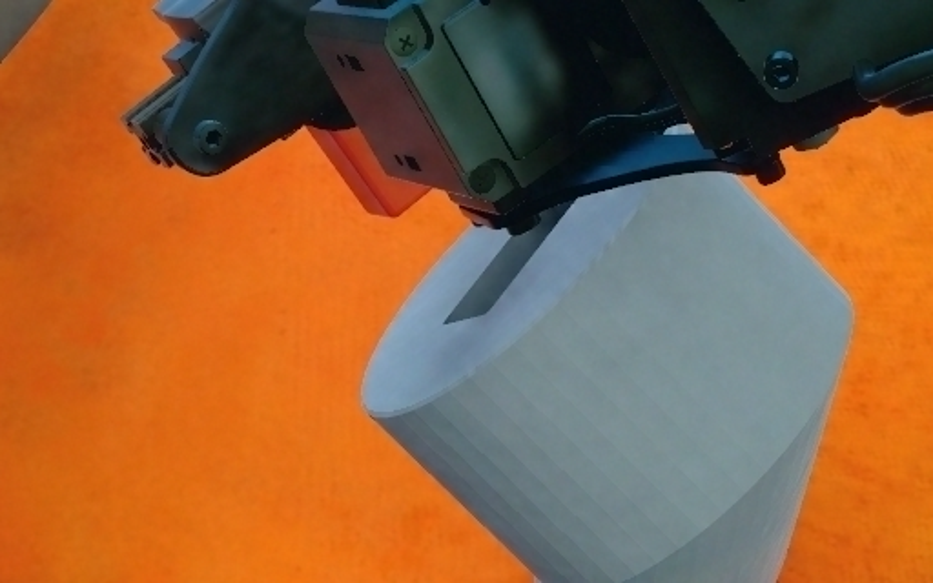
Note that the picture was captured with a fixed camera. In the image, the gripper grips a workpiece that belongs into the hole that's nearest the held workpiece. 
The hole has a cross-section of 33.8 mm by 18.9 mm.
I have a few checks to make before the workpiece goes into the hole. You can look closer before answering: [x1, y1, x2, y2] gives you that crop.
[330, 60, 690, 420]
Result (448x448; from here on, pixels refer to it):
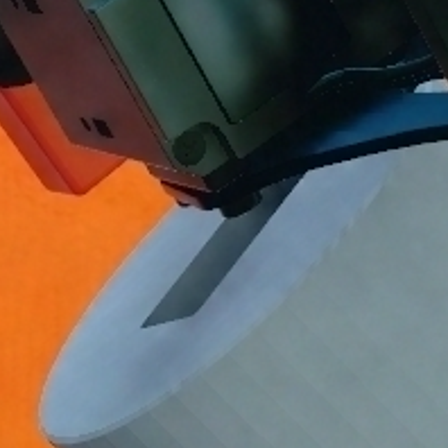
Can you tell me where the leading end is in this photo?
(136, 138)
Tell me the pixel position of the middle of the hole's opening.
(228, 243)
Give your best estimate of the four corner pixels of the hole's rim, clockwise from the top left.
(259, 174), (319, 155), (194, 315), (137, 329)
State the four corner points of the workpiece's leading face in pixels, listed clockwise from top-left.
(48, 195), (191, 79), (226, 81), (80, 200)
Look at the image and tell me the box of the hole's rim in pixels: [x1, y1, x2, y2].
[137, 155, 319, 329]
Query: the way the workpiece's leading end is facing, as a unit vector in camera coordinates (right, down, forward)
[0.56, 0.78, 0.29]
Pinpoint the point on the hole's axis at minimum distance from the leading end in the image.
(132, 146)
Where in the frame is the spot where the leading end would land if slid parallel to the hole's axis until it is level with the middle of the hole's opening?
(232, 235)
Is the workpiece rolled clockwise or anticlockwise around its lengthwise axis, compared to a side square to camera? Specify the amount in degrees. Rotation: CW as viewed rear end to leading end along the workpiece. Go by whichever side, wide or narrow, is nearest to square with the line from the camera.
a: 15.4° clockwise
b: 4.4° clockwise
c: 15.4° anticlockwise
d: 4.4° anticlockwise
c
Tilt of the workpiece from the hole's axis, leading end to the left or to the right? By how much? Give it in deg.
Left, 9.2°
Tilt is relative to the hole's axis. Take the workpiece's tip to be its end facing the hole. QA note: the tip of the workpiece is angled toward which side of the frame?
Left
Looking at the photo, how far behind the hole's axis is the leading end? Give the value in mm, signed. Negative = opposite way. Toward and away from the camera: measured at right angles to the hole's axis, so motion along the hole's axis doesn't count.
1.4
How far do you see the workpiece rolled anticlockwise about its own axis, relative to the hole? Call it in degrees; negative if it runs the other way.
-12.6
